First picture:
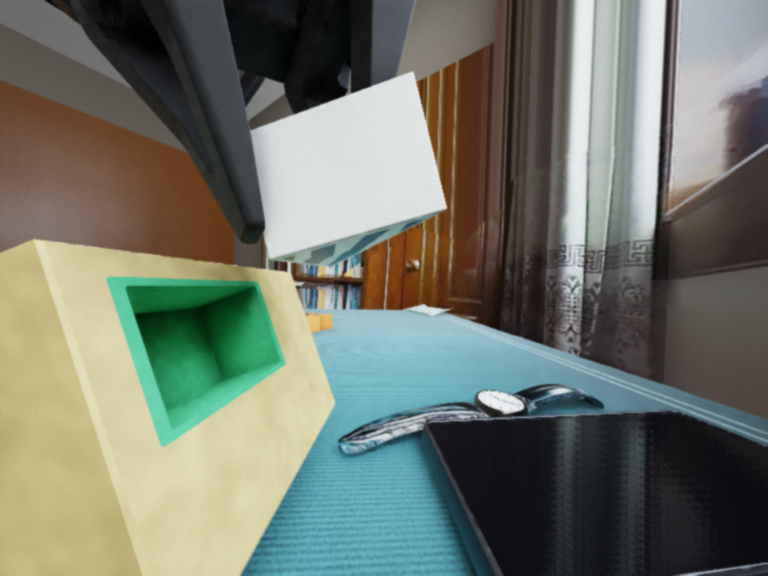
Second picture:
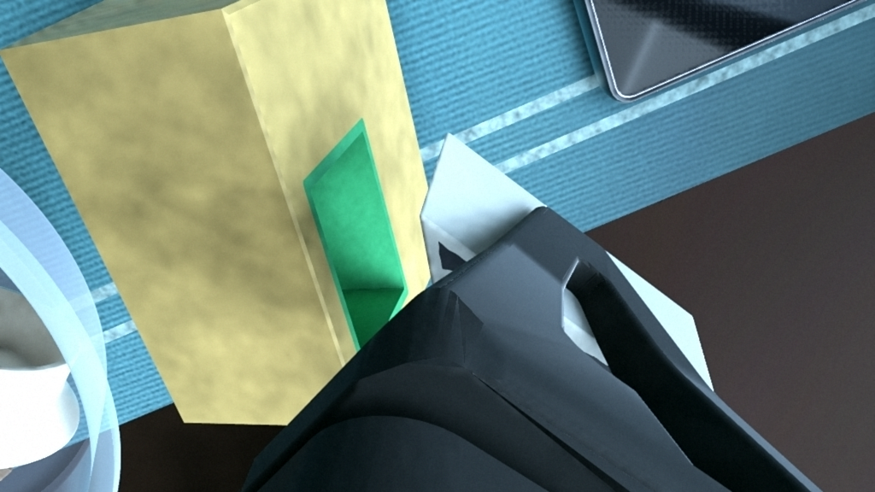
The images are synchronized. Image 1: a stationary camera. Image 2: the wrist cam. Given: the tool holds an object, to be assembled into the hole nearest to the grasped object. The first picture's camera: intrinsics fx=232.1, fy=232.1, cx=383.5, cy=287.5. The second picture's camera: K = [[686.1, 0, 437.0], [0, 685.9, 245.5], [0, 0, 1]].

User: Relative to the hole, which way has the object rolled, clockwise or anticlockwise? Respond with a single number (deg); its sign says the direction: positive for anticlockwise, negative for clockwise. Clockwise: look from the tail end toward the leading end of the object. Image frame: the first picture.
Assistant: 2
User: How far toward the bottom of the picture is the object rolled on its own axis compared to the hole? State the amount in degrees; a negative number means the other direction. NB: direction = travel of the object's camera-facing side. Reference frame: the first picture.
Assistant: 2
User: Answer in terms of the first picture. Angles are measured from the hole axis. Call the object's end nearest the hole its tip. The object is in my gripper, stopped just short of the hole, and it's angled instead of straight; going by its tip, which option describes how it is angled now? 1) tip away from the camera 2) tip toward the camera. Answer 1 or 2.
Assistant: 1
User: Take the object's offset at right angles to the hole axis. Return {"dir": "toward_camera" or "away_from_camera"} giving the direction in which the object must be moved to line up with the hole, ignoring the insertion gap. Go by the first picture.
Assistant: {"dir": "toward_camera"}
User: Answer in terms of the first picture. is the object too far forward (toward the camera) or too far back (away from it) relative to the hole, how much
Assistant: too far back, 14.0 mm
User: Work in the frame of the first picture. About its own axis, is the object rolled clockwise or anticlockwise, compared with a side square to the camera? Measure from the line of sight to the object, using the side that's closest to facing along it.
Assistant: clockwise
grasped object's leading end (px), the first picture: (296, 219)
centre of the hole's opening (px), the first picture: (227, 335)
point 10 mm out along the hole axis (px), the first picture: (258, 324)
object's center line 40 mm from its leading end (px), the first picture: (422, 181)
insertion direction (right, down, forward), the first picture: [-0.94, 0.33, 0.07]
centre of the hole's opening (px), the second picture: (364, 246)
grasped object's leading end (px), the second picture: (452, 280)
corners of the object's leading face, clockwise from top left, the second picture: (446, 131), (475, 323), (459, 434), (418, 215)
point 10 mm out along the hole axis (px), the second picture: (408, 243)
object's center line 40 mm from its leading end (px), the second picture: (709, 268)
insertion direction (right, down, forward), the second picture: [-0.95, 0.06, 0.30]
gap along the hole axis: 27.3 mm
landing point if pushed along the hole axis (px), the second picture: (304, 286)
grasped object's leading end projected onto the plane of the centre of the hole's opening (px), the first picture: (217, 249)
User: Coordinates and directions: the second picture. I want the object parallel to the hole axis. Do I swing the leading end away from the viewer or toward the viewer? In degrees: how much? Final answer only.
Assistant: away, 6 deg
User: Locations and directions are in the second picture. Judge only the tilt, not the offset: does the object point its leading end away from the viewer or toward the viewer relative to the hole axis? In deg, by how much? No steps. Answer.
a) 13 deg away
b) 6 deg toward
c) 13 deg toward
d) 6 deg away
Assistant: b
